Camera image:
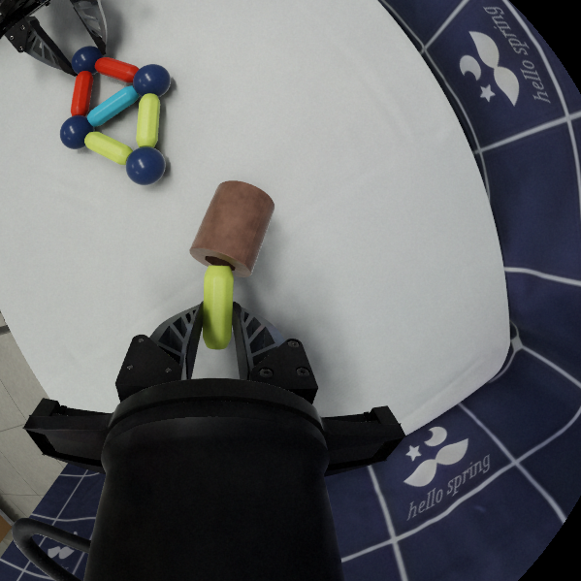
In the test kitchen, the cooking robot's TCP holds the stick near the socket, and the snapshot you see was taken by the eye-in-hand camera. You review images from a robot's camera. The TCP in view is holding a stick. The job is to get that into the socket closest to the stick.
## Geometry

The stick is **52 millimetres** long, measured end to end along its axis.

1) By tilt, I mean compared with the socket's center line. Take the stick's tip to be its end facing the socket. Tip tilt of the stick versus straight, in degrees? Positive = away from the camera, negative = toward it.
-15.7°
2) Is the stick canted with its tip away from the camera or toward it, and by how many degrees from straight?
Tip toward the camera, 15.7°
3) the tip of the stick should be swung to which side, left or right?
right
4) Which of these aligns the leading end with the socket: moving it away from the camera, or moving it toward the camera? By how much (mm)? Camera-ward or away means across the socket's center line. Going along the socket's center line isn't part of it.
Hard to tell from this view: somewhere between 3.0 mm away and 13.0 mm away. A closer look or another angle would help.
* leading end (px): (219, 265)
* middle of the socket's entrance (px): (219, 263)
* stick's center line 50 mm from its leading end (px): (216, 343)
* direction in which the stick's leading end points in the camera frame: [0.03, -0.99, -0.11]
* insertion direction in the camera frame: [0.35, -0.92, 0.17]
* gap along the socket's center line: 2.7 mm
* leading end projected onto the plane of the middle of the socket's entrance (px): (220, 261)
